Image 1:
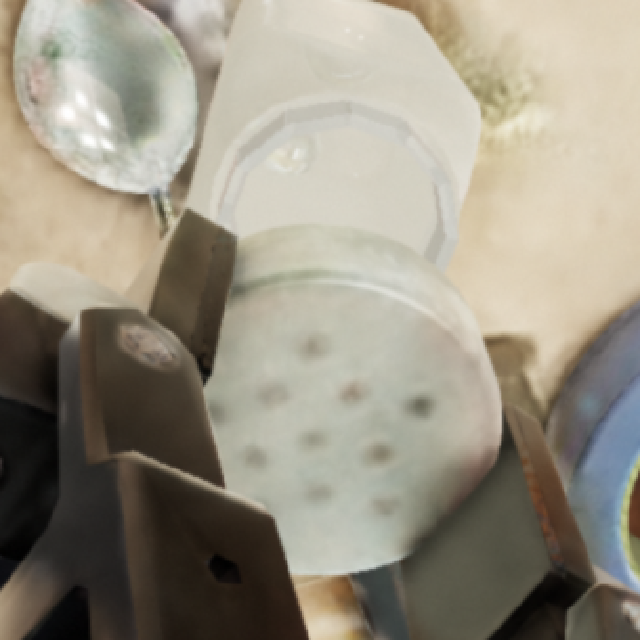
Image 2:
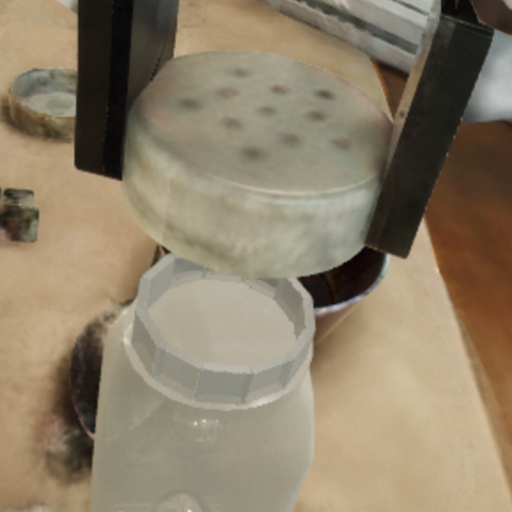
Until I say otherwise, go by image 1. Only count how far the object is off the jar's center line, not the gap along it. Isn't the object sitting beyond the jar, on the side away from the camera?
Yes

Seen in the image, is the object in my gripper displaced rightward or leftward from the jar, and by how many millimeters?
Leftward, 4.6 mm
